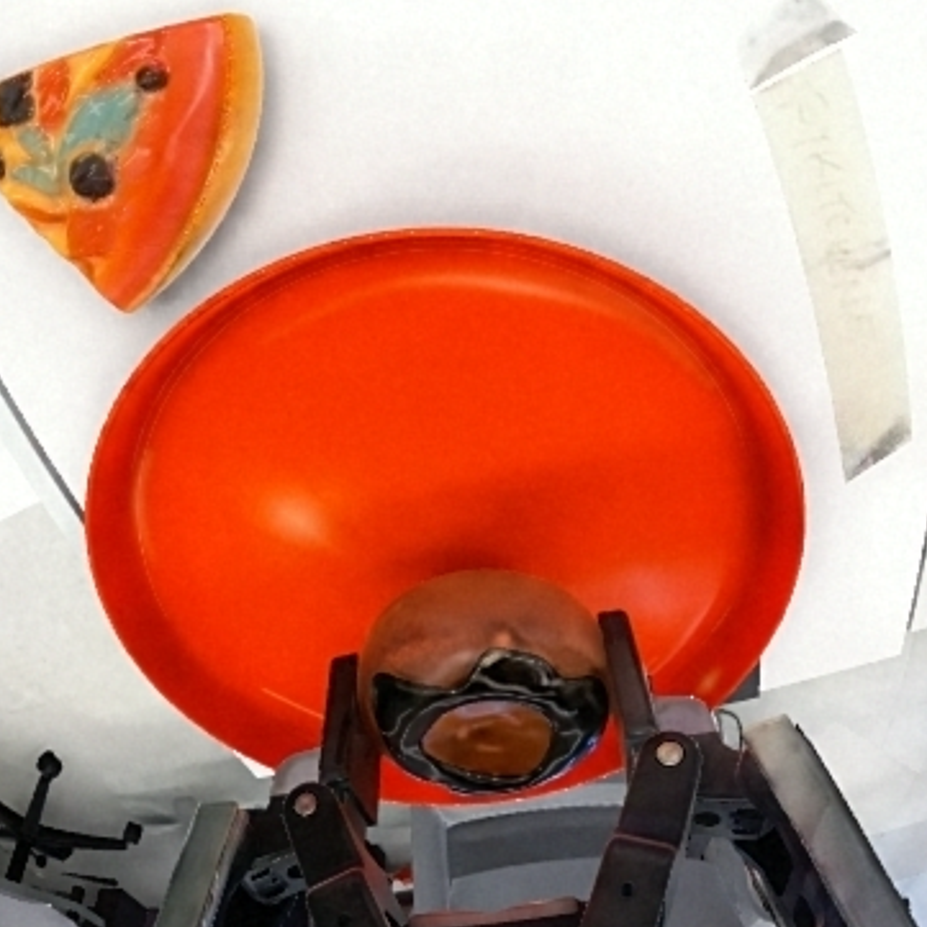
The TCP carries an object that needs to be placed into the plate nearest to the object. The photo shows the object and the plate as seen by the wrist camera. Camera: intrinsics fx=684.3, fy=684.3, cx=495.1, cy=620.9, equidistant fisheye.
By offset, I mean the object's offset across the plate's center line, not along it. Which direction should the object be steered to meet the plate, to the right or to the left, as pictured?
It should be steered to the left.
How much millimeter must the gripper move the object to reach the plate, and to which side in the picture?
9.2 mm to the left
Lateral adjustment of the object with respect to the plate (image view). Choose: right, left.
Left
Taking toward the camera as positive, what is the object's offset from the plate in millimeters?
-8.8 mm
